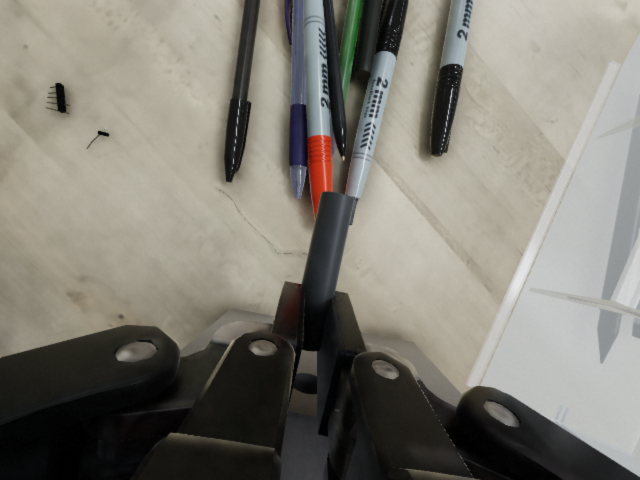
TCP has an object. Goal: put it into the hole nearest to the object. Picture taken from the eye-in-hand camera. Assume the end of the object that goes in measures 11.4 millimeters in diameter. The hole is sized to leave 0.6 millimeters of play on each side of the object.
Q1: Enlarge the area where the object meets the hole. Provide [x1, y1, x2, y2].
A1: [190, 170, 450, 430]
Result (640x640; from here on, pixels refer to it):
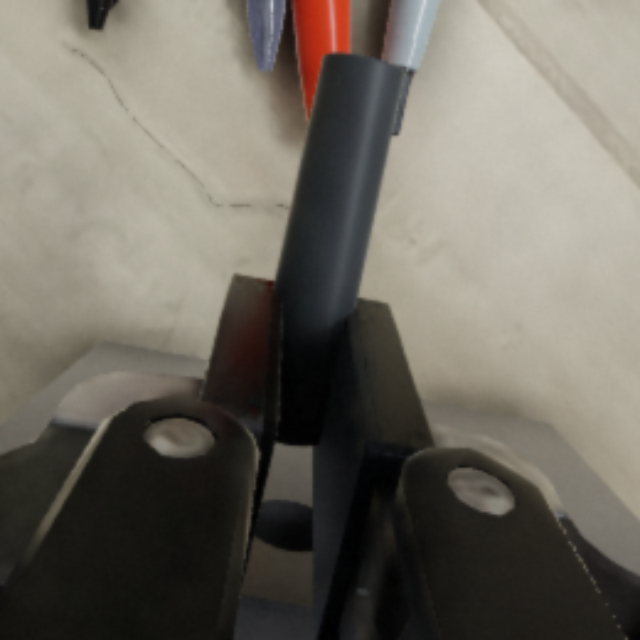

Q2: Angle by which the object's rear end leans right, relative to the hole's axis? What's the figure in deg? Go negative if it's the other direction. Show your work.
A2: Leading end at [286, 428]
50 mm back along its center line: [364, 60]
If it were straight, that would be at [356, 58]
The difference has a component of 8.6 px right
At about 7.53 px/mm, that's 8.6 / 7.53 = 1.1 mm
Its rear end leans asin(1.1 / 50) = 1° that way, so its leading end points left
=> 1

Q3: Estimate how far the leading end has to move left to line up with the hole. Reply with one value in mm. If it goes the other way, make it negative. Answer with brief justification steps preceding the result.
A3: Leading end at [286, 428], hole at [289, 524]
Gap along the axis ≈ 15.3 mm
Pushed straight in, it lands at [265, 540]
Its miss has a component of 20.9 px left
Scale that way ≈ 7.3 px/mm
Offset = 20.9 / 7.3 = 2.9 mm
=> -2.9

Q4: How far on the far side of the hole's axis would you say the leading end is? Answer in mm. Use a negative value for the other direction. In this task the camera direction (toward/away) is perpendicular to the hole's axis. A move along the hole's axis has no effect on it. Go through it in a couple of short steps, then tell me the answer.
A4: Leading end at [286, 428], hole at [289, 524]
Gap along the axis ≈ 15.3 mm
Pushed straight in, it lands at [265, 540]
Its miss has a component of 21.0 px closer to the camera
Scale that way ≈ 4.08 px/mm
Offset = 21.0 / 4.08 = 5.1 mm
=> -5.1
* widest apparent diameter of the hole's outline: 90 px
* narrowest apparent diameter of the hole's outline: 49 px
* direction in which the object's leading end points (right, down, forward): [-0.21, 0.98, 0.00]
